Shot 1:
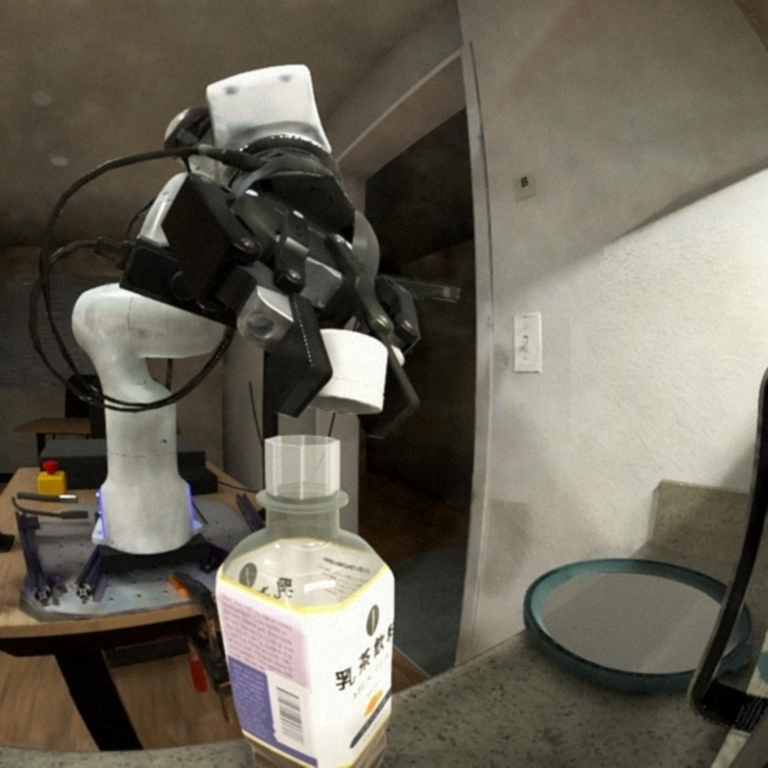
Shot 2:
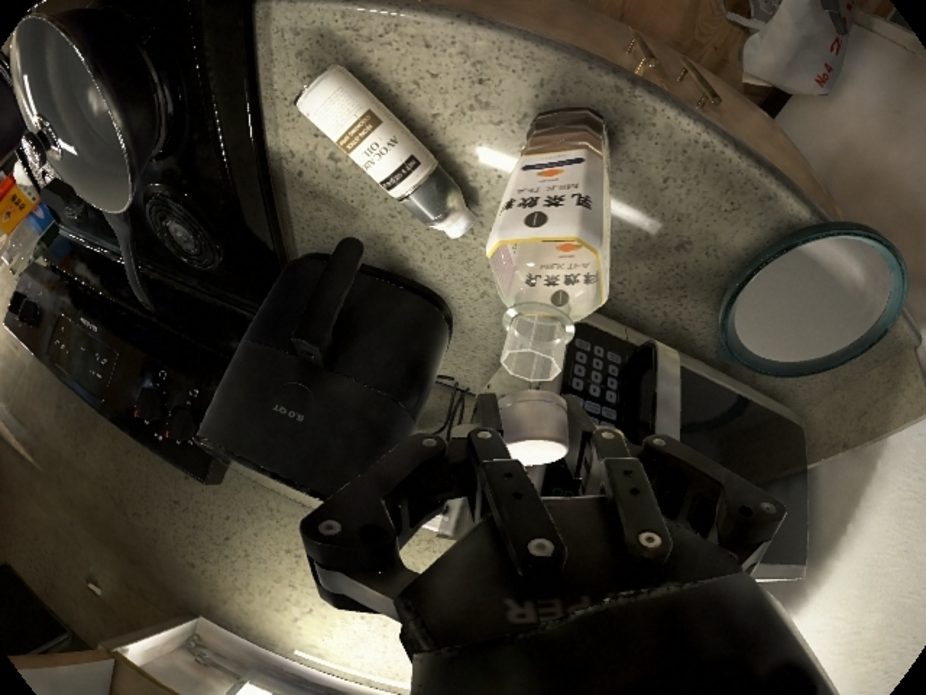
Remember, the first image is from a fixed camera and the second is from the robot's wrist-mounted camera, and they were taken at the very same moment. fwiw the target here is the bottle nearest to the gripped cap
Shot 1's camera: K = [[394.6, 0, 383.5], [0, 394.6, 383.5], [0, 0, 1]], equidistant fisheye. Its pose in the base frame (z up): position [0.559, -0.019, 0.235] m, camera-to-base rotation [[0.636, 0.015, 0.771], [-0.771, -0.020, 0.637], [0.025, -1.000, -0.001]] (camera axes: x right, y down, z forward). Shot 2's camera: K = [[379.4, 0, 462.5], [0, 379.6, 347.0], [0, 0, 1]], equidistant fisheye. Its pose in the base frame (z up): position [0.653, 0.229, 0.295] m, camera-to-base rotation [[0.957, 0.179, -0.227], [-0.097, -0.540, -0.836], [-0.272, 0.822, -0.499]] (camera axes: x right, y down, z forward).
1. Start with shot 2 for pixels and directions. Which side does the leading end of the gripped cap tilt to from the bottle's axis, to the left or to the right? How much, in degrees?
left, 14°

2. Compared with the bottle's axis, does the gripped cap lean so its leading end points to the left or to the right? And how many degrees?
left, 14°

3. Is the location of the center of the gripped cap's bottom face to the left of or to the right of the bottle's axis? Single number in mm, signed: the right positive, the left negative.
+4

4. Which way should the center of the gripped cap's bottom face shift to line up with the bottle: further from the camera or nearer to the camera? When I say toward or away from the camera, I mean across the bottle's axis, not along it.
nearer

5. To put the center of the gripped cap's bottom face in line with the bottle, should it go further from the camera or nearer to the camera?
nearer

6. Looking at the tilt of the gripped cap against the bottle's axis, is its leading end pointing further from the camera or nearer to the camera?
further

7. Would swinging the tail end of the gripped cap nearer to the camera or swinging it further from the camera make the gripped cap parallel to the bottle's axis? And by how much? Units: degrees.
further, 3°
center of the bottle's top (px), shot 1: [302, 440]
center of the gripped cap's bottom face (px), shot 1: [334, 406]
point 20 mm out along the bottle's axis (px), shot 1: [303, 383]
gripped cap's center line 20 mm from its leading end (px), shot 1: [343, 349]
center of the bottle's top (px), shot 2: [530, 366]
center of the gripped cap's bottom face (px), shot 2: [530, 406]
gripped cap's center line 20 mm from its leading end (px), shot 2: [532, 449]
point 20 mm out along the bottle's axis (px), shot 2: [520, 409]
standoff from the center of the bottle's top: 13 mm
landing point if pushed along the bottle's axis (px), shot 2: [535, 381]
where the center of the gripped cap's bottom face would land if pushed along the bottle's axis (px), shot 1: [333, 444]

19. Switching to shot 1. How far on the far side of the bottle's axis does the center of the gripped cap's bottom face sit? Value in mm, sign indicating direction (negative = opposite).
-8

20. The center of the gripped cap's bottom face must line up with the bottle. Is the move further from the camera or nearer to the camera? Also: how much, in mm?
further, 8 mm
